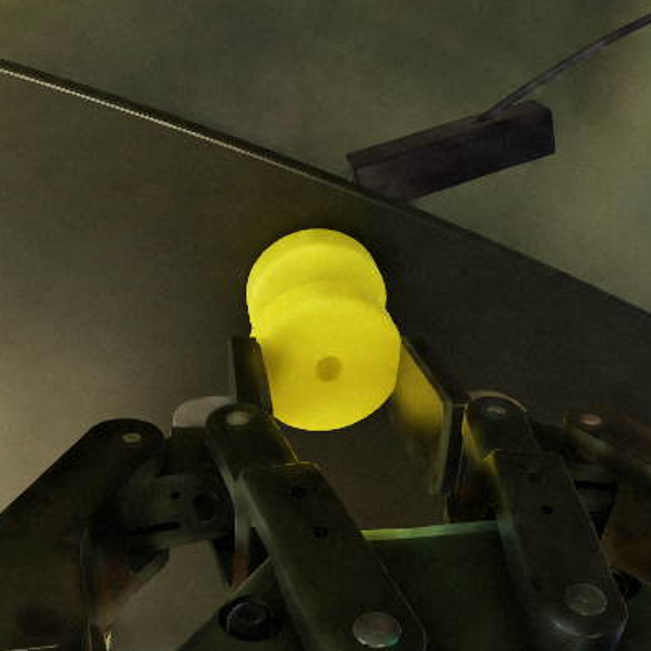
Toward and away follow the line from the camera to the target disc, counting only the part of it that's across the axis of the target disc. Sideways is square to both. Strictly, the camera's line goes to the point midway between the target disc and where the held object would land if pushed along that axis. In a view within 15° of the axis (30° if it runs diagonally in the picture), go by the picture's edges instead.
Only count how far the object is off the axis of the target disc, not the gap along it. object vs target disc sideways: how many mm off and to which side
2.5 mm, left

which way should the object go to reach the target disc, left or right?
right

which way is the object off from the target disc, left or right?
left

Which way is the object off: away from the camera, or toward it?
away

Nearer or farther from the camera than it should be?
farther

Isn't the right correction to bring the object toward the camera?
Yes

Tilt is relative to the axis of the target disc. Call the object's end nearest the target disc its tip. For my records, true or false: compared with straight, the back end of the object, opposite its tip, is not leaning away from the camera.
True
